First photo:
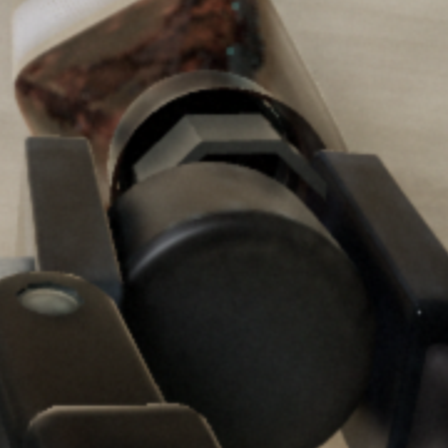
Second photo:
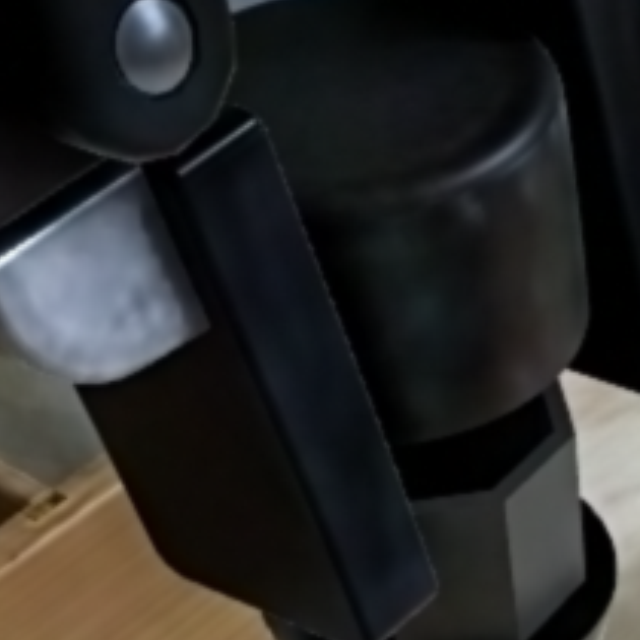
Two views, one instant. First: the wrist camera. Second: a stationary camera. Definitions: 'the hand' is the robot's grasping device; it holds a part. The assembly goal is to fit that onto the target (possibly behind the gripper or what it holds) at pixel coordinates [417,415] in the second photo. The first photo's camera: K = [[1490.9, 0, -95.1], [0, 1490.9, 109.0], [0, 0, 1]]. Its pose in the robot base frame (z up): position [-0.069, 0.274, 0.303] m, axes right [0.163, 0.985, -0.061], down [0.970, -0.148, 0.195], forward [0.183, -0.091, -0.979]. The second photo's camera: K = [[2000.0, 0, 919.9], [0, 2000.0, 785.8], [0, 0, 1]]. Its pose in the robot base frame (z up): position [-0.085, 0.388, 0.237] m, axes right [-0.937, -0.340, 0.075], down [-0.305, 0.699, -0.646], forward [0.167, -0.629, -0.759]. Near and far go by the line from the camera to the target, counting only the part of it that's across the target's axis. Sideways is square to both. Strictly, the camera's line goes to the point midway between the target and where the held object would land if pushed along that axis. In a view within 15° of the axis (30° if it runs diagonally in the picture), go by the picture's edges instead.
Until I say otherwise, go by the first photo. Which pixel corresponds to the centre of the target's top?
(241, 233)
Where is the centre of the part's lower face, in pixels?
(203, 281)
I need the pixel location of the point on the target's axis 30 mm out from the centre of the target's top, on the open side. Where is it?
(295, 326)
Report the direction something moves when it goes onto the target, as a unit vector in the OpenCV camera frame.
[0.06, -0.19, 0.98]
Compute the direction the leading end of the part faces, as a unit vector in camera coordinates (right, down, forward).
[0.01, -0.25, 0.97]
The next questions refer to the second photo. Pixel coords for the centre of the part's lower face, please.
(399, 322)
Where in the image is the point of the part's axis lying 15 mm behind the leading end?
(353, 134)
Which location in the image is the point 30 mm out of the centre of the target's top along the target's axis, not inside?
(358, 13)
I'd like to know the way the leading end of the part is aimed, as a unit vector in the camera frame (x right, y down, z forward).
[0.00, 0.64, 0.77]
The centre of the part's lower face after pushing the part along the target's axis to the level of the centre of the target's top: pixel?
(405, 361)
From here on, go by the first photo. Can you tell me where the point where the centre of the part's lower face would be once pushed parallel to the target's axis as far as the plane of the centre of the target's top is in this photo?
(199, 271)
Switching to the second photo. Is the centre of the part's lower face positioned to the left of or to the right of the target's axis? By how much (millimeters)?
0 mm
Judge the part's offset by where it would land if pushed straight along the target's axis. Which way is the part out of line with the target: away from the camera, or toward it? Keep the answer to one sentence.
It is out of line away from the camera.
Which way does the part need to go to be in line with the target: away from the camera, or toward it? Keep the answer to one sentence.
It needs to go toward the camera.
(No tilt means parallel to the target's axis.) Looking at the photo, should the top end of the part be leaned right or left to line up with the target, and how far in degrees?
Right, 5°
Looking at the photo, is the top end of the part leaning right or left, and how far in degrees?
Left, 5°
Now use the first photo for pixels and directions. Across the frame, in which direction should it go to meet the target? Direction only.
right
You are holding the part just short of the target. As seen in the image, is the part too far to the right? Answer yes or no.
No
